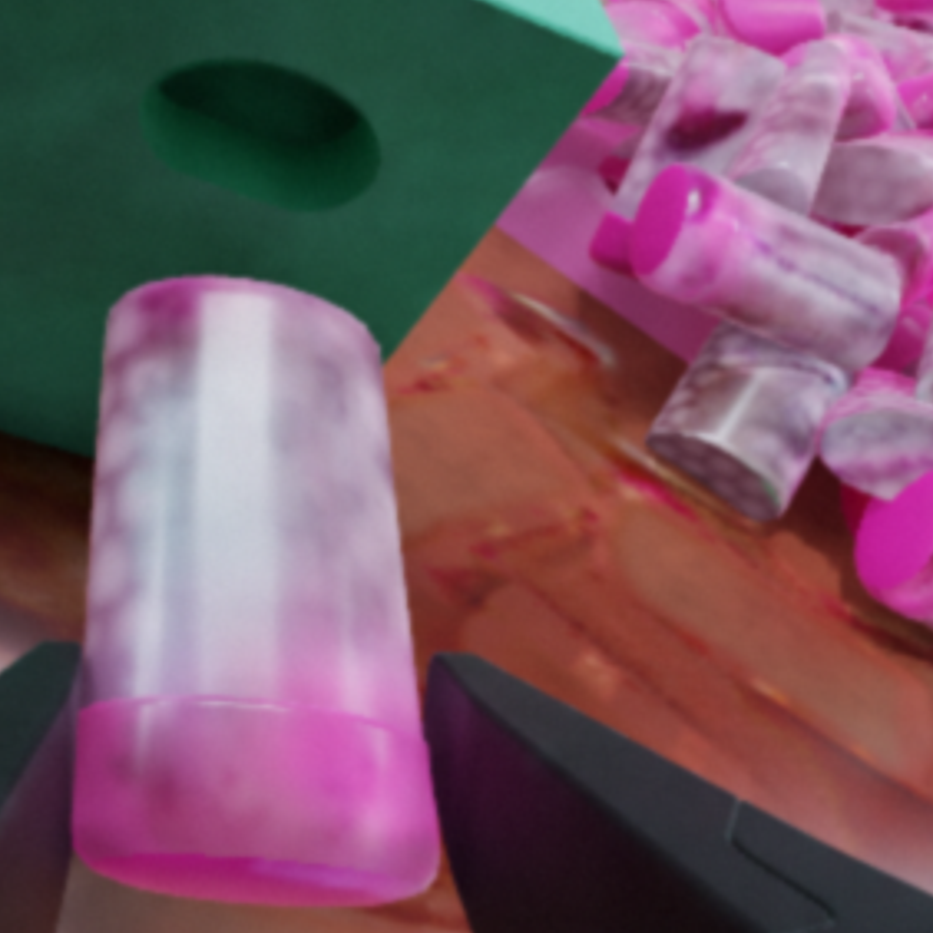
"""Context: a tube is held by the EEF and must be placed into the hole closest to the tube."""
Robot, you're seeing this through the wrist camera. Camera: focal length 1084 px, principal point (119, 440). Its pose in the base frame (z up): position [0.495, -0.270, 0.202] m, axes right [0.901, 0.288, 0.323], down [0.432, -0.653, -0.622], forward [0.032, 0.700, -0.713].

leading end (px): (250, 330)
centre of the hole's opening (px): (264, 134)
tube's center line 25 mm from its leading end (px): (254, 511)
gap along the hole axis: 37.1 mm
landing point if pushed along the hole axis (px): (247, 161)
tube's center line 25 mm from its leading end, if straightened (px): (252, 485)
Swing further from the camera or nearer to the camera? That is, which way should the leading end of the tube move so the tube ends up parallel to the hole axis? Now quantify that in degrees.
further, 12 degrees
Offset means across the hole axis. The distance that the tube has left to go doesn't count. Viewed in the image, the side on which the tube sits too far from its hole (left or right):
Left
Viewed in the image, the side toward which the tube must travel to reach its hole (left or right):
Right
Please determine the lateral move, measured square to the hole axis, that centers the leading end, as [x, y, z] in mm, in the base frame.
[0.4, 0.1, 4.9]
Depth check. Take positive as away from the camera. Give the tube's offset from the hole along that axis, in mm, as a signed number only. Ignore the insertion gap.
+4.3
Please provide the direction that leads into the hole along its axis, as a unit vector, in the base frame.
[-0.23, 0.97, 0.00]
